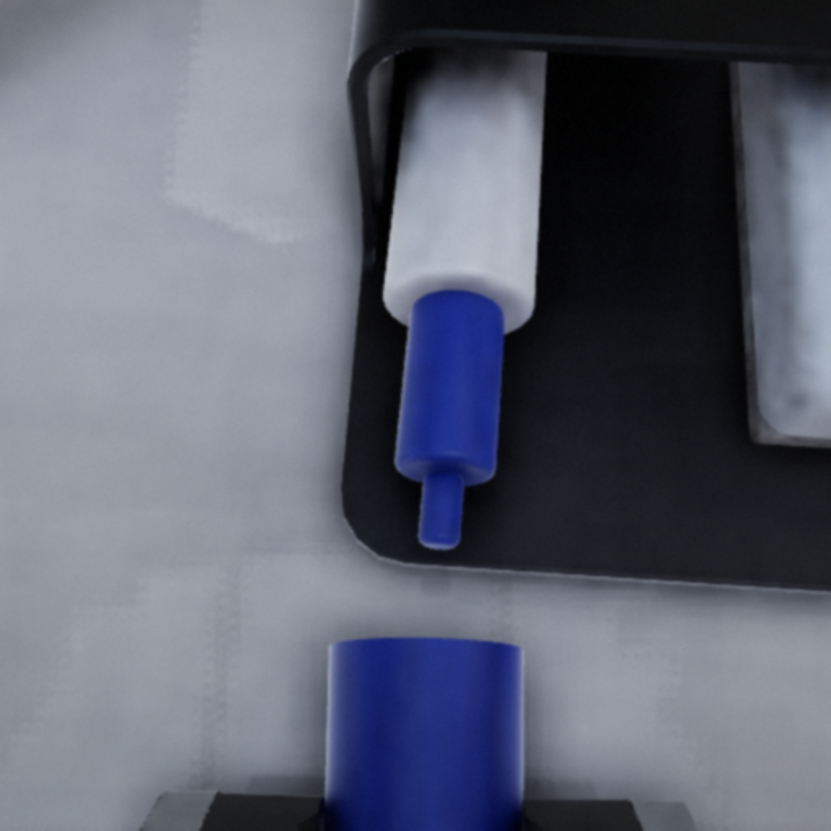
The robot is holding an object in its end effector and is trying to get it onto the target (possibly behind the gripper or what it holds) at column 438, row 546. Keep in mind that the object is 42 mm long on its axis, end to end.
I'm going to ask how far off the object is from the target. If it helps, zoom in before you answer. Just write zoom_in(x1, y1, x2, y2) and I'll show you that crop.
zoom_in(220, 411, 640, 831)
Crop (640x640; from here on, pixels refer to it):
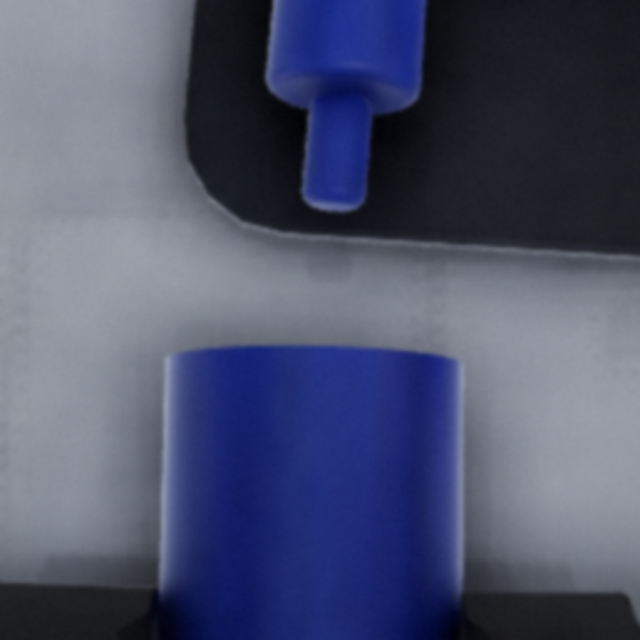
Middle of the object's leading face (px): [314, 363]
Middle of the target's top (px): [332, 206]
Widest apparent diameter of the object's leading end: 296 px
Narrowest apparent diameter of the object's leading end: 32 px
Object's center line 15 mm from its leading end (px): [310, 617]
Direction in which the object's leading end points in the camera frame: [0.02, -0.94, 0.35]
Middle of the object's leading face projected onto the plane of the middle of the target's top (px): [325, 196]

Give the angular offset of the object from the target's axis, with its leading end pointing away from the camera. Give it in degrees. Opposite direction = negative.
1

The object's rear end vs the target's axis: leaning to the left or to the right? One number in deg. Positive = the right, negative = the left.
3

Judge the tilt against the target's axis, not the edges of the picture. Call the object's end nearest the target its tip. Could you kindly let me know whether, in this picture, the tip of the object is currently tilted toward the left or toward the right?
The tip is tilted toward the left.

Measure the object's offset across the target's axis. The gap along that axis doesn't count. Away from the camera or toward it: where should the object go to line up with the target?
Away from it

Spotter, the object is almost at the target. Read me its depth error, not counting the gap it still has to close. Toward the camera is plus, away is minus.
+3.0 mm
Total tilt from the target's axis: 3°
